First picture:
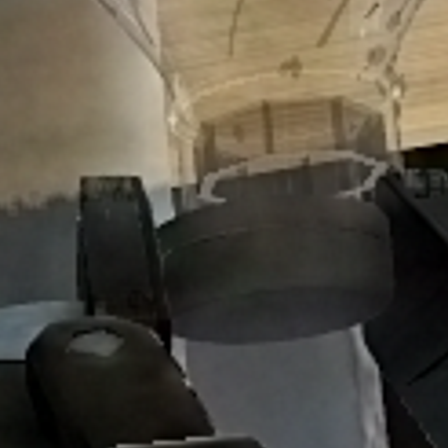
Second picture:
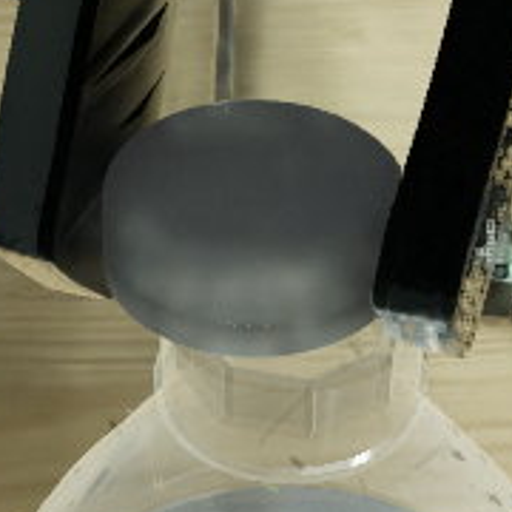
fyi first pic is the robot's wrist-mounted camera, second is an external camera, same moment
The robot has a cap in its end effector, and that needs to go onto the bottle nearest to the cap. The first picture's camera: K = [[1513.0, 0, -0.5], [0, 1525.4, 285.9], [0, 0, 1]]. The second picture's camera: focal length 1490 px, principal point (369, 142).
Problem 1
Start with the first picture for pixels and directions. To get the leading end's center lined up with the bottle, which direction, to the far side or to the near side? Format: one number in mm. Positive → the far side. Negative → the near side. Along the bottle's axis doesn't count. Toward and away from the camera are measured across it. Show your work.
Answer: The first picture: leading end at (264, 233), bottle at (291, 182)
The second picture: leading end at (255, 260), bottle at (293, 308)
Let g be the gap along the axis, d the offset away from the first picture's camera, and s the offset to the right in the first picture
s ≈ -3.4 mm
In the first picture it looks 5.2 mm out along the axis: 0.96 g + 0.29 d = 5.2
In the second picture it looks 4.1 mm out along the axis: 0.75 g - 0.66 d - 0.02 s = 4.1
Solving: g = 5.4 mm, d = 0.0 mm
So: 0.0
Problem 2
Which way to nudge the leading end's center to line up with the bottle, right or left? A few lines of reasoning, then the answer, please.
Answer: Leading end at (264, 233), bottle at (291, 182)
Gap along the axis ≈ 5.4 mm
Pushed straight on, it lands at (259, 185)
Its miss has a component of 31.8 px left
Scale that way ≈ 9.25 px/mm
Offset = 31.8 / 9.25 = 3.4 mm
So: Right
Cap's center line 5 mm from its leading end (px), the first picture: (268, 277)
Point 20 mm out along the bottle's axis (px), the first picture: (309, 362)
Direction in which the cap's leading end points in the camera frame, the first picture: [-0.05, -0.96, 0.27]
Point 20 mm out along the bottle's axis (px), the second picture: (298, 126)
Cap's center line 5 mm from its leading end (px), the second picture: (256, 215)
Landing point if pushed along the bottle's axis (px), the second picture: (255, 307)
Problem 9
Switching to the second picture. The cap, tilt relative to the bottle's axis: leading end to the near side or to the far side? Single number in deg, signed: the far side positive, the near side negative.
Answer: -2
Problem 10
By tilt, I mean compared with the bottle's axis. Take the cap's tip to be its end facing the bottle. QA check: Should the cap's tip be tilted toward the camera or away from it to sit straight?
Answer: The tip should be tilted 2° away from the camera.
